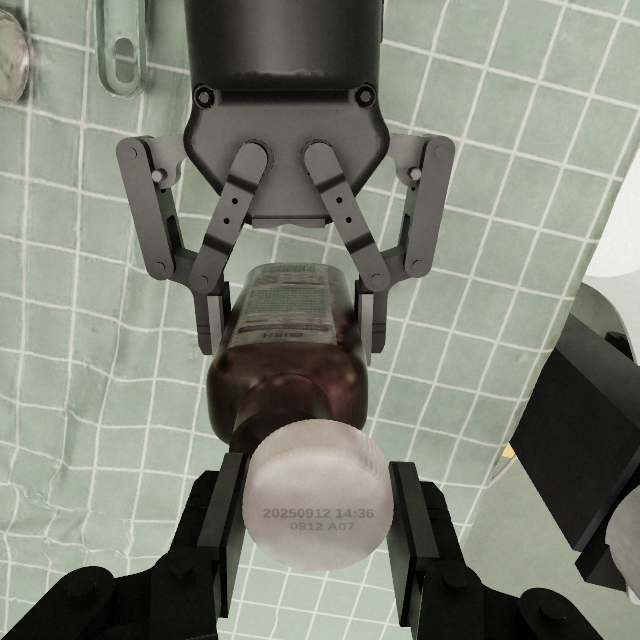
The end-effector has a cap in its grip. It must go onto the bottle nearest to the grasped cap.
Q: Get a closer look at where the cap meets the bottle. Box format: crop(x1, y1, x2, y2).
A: crop(170, 290, 520, 640)
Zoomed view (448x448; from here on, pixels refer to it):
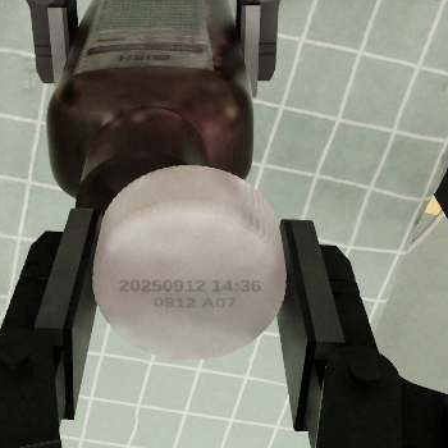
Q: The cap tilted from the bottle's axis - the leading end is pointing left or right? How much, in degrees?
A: Right, 1 degree
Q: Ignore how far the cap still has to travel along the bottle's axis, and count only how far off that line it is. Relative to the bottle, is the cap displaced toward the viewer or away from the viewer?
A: Toward the viewer
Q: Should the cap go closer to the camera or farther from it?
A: Farther
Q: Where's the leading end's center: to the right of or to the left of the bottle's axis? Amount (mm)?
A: Right, 11 mm
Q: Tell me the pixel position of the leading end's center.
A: (190, 241)
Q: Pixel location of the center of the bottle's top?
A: (144, 210)
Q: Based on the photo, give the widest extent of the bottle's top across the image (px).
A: 138 px
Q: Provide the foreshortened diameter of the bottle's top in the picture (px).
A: 114 px
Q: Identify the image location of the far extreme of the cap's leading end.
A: (186, 312)
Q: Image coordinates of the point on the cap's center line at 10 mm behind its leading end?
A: (189, 271)
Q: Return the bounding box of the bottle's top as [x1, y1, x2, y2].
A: [75, 150, 213, 265]
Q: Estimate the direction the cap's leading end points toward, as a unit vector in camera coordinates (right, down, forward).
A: [0.01, -0.37, 0.93]
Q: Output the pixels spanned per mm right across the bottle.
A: 4.0
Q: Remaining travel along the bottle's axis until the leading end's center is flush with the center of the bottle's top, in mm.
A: 15 mm
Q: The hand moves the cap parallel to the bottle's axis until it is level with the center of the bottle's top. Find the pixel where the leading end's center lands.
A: (189, 203)
